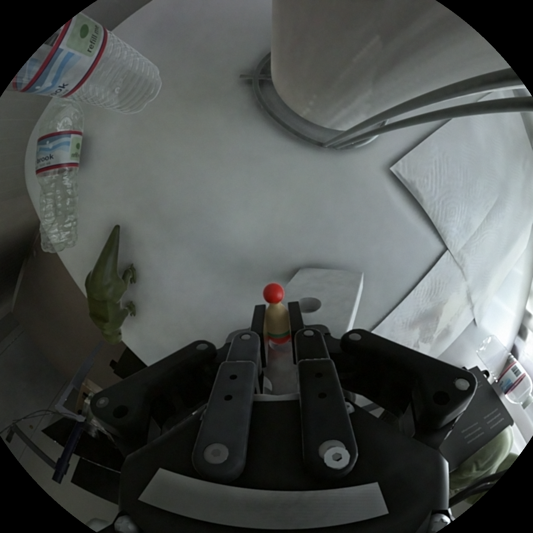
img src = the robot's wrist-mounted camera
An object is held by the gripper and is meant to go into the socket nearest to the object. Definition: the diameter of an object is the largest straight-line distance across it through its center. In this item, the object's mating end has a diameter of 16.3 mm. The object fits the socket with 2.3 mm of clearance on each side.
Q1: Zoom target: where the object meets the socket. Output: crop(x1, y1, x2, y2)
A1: crop(220, 270, 320, 370)
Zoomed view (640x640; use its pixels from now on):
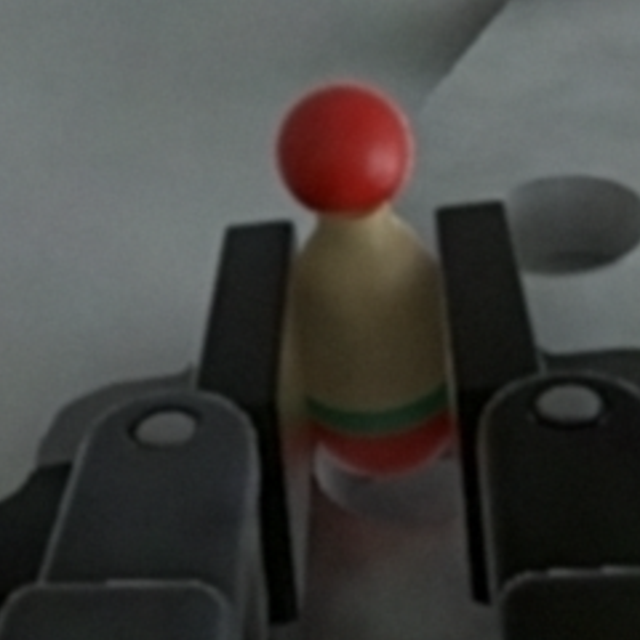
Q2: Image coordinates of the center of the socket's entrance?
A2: (420, 448)
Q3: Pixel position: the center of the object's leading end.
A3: (388, 437)
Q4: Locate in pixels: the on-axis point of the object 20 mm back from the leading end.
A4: (363, 280)
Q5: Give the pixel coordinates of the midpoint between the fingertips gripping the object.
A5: (373, 294)
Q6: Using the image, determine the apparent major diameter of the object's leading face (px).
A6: 133
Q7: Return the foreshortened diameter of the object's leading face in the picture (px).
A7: 89
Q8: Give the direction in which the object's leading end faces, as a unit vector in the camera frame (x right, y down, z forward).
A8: [0.15, 0.90, 0.41]
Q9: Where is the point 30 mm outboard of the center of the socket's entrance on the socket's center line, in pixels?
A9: (380, 198)
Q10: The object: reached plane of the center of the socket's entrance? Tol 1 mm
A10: Yes
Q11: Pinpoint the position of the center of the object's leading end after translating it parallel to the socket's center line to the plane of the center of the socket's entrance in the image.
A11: (389, 442)
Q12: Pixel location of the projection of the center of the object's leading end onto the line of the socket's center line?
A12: (419, 442)
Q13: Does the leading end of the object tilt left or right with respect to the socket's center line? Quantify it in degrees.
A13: 0 degrees
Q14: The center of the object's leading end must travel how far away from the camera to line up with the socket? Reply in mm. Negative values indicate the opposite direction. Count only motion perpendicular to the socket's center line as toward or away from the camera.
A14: -2
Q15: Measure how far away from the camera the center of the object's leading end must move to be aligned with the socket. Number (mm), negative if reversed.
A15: -2
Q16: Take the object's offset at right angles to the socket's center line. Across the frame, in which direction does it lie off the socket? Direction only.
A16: left
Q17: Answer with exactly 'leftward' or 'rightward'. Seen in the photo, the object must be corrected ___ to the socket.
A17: rightward
